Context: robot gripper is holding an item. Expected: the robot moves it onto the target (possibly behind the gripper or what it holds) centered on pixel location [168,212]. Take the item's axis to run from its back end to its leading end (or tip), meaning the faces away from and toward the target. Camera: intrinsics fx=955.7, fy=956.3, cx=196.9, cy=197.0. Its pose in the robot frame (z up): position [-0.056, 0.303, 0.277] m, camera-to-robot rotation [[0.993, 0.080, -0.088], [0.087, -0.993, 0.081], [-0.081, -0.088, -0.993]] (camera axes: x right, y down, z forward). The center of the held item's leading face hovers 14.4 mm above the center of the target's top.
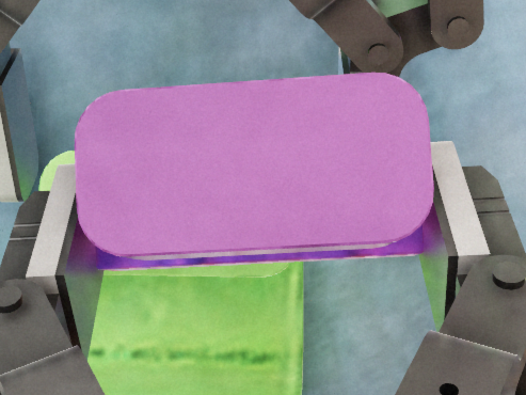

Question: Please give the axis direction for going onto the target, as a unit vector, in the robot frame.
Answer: [0.00, 0.00, -1.00]
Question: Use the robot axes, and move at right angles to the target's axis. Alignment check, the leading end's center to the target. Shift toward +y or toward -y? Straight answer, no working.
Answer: -y
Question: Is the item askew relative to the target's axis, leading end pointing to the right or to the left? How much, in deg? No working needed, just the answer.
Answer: Right, 0.7°
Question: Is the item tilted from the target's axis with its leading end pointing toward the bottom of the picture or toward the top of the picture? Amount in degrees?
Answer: Up, 0.2°
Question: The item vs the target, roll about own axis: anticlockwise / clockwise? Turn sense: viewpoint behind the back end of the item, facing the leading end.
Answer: Anticlockwise
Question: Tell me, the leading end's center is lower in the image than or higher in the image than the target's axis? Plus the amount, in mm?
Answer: Higher, 4 mm
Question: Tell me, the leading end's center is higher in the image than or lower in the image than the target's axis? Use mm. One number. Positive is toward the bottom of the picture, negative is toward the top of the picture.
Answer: -4
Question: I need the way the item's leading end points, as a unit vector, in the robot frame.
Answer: [0.01, 0.00, -1.00]
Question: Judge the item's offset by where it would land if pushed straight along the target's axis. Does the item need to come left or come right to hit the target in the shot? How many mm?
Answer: Left, 21 mm
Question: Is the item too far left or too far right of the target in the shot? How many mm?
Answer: Right, 21 mm
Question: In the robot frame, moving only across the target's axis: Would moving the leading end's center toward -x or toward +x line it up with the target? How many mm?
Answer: -x, 20 mm
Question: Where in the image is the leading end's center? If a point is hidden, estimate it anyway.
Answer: (256, 189)
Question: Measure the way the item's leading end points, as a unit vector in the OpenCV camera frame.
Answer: [0.09, 0.09, 0.99]
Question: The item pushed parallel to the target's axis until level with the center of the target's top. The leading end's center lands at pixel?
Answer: (257, 195)
